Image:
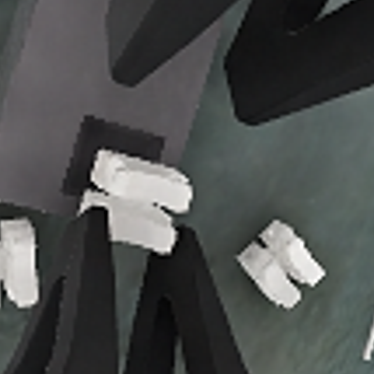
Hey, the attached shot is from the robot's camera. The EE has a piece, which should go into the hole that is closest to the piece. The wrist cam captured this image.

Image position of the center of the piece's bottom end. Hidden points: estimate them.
(125, 193)
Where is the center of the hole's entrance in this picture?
(114, 165)
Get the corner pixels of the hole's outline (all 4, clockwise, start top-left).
(84, 114), (166, 138), (141, 212), (59, 193)
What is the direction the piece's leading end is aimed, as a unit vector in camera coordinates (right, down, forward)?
[-0.19, -0.25, 0.95]
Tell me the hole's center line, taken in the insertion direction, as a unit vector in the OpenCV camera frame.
[-0.20, -0.23, 0.95]
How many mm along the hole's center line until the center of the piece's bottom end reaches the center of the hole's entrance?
2.6 mm
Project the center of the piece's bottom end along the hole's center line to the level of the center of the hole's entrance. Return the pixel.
(122, 190)
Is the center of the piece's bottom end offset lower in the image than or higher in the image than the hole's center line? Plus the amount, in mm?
lower, 6.1 mm
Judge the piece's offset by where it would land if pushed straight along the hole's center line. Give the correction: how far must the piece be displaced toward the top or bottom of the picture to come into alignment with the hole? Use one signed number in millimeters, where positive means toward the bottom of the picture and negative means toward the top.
-6.1 mm
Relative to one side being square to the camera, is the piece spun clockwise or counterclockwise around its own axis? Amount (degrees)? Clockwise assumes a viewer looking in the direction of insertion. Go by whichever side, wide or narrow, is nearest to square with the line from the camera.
counterclockwise, 27°
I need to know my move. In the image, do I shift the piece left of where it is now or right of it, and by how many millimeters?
Left of it, 2.1 mm
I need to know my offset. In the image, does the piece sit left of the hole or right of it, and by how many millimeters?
Right of it, 2.1 mm
